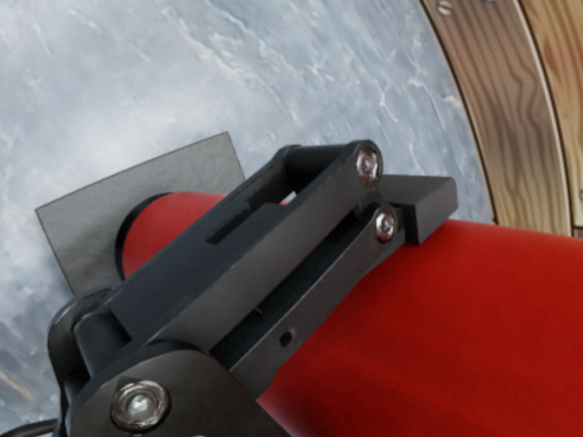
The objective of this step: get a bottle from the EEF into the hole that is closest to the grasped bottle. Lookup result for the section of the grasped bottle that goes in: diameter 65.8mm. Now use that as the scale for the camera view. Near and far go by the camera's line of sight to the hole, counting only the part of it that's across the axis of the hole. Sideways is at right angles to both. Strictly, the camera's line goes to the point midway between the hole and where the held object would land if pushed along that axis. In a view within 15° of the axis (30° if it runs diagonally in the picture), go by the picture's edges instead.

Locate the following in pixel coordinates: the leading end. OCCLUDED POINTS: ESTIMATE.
(182, 255)
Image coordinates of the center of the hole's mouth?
(173, 251)
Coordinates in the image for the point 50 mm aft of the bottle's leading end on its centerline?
(234, 278)
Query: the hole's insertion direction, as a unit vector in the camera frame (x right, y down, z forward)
[-0.42, -0.09, 0.90]
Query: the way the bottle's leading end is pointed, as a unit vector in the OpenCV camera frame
[-0.52, -0.14, 0.84]
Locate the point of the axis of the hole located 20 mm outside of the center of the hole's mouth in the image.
(183, 256)
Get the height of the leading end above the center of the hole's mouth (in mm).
20 mm
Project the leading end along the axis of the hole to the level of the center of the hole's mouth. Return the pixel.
(171, 250)
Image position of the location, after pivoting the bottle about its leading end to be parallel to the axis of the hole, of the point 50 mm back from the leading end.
(221, 272)
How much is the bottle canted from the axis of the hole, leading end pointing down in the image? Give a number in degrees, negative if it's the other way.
0
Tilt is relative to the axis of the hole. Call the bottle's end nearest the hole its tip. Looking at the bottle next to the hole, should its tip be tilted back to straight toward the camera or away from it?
Its tip should be tilted back away from the camera.
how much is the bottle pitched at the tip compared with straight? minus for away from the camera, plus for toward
+7°
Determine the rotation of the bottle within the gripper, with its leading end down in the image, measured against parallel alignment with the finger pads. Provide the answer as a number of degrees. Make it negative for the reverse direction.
0
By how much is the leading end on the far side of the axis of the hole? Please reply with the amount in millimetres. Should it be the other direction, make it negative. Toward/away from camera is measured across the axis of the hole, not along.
-1
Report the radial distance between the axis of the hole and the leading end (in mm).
1 mm
